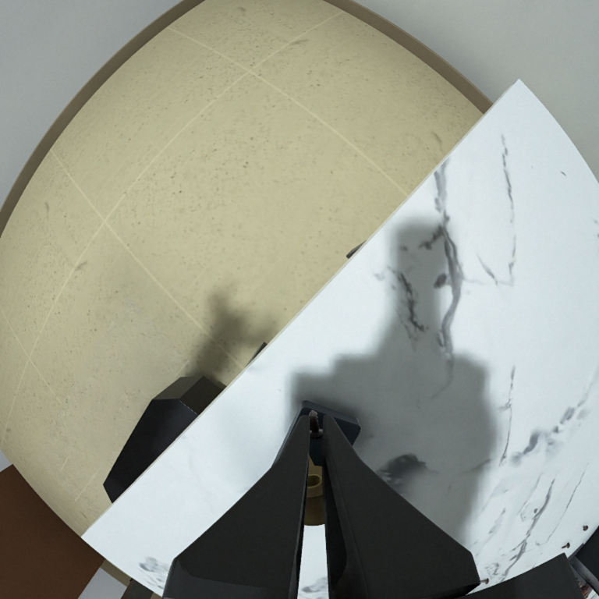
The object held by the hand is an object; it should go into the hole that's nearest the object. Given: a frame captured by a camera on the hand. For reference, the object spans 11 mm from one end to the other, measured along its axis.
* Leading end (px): (316, 437)
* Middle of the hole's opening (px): (310, 480)
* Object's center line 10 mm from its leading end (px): (313, 413)
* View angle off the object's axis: 65°
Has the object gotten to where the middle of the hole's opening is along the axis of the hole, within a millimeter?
No
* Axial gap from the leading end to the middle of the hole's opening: 23.9 mm
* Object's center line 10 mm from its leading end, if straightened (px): (313, 414)
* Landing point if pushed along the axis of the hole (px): (322, 485)
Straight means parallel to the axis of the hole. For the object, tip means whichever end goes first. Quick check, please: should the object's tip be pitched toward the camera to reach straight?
No
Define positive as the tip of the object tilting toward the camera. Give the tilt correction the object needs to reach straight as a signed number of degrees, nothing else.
-6
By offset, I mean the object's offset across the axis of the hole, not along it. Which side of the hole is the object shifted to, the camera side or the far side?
The camera side, 4.2 mm.
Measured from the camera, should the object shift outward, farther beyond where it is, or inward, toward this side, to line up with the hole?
Outward
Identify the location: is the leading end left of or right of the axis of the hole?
Right
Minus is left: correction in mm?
-4.6 mm
